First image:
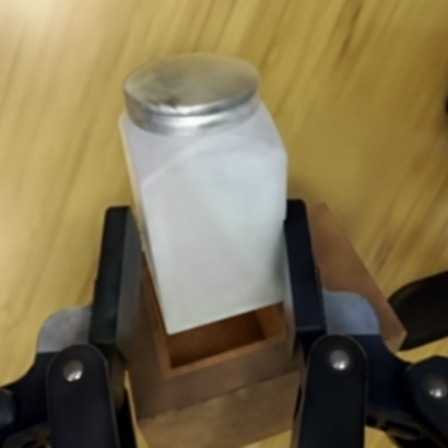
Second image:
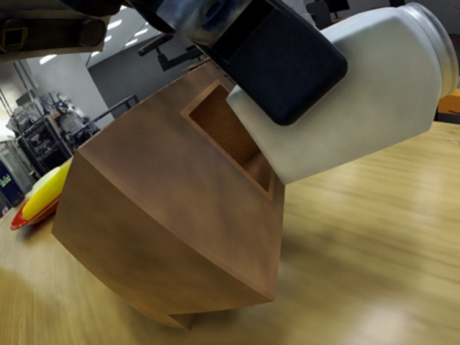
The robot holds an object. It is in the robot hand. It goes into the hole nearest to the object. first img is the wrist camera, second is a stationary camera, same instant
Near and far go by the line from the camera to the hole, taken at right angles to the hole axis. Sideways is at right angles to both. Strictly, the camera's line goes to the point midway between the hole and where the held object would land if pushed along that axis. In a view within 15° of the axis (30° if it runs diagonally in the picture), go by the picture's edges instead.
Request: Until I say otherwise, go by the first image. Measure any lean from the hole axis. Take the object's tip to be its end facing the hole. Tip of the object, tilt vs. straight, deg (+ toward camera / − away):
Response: 11°
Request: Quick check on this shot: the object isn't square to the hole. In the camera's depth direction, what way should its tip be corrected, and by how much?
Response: Away from the camera, 11°
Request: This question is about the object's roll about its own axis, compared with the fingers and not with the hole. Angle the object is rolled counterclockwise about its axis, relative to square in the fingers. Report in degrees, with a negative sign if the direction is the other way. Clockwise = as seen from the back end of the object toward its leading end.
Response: 17
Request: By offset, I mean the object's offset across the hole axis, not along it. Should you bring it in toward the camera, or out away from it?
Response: In toward the camera
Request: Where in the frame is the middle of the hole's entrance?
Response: x=213, y=300
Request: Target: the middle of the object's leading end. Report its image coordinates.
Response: x=210, y=277
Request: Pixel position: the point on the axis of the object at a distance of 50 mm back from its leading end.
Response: x=196, y=135
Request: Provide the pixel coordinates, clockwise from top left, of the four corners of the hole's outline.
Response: x=146, y=271, x=248, y=243, x=287, y=332, x=170, y=370
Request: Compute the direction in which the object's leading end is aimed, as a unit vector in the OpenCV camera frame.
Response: [0.05, 0.81, 0.59]
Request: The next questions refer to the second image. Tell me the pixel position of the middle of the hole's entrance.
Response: x=241, y=130
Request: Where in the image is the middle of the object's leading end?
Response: x=264, y=121
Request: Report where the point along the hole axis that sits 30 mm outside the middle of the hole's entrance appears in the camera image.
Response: x=306, y=80
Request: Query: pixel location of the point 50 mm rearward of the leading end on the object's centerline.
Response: x=395, y=62
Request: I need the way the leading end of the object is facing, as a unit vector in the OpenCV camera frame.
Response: [-0.79, 0.33, 0.52]
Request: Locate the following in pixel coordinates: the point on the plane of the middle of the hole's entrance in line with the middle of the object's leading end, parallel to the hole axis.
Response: x=245, y=135
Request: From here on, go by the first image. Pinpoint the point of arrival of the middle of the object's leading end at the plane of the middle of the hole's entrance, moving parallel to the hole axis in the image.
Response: x=212, y=293
